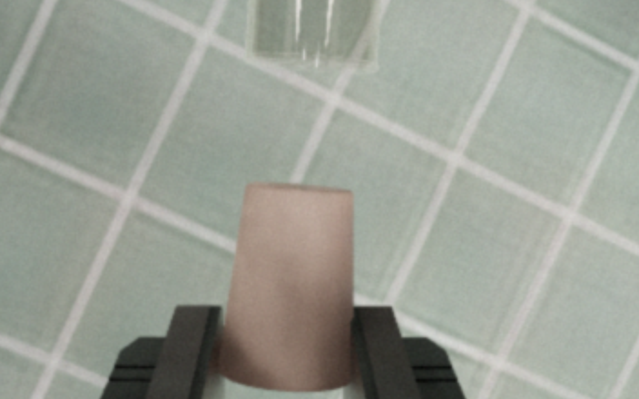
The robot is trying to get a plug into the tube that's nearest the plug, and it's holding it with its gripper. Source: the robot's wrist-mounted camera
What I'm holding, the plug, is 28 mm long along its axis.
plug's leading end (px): (299,186)
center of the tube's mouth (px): (310,67)
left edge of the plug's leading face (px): (245,182)
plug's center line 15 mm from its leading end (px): (292,290)
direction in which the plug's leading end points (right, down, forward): [0.08, -0.99, -0.09]
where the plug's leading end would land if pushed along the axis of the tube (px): (308,65)
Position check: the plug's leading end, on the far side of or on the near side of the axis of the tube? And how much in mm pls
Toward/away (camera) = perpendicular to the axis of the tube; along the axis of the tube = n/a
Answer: Hard to tell from this view: probably between 9.0 mm to the near side and 13.0 mm to the far side. A closer look or another angle would help.
